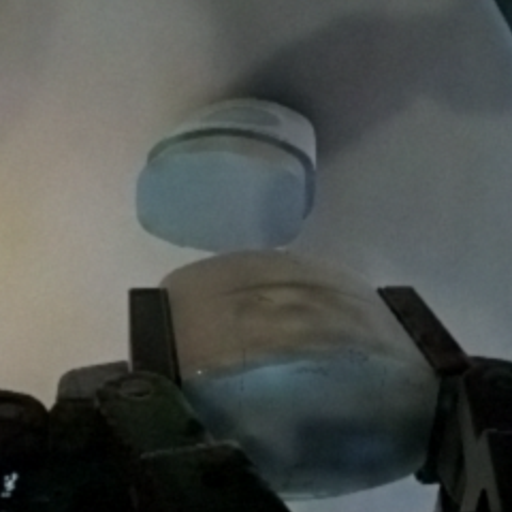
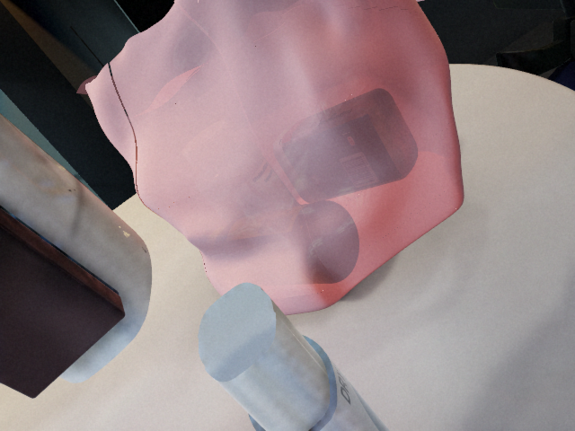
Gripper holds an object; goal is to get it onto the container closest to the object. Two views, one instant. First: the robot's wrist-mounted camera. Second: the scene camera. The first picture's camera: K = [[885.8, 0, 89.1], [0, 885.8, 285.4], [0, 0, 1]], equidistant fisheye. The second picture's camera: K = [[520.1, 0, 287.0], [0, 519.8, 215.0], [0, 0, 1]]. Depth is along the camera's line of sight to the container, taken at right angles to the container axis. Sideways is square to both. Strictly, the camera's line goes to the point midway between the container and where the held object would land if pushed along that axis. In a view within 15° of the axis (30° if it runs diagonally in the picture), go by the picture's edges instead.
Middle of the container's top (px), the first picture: (219, 203)
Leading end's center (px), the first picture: (265, 317)
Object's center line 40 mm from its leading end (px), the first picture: (301, 415)
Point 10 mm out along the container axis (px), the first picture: (214, 212)
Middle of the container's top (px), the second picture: (234, 326)
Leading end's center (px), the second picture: (98, 293)
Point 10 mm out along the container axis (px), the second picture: (212, 301)
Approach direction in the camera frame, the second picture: [0.56, 0.73, 0.39]
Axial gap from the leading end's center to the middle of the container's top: 35.6 mm
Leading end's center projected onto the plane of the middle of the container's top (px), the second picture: (198, 390)
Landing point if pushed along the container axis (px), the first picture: (275, 267)
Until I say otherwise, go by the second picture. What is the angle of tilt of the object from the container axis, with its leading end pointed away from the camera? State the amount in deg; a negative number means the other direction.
12
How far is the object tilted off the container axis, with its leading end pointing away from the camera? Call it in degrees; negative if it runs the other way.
12
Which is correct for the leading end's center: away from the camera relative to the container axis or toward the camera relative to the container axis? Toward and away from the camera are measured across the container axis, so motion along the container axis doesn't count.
Toward
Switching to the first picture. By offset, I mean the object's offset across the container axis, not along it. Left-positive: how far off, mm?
-17.3 mm
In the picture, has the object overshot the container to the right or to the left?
It has overshot to the right.
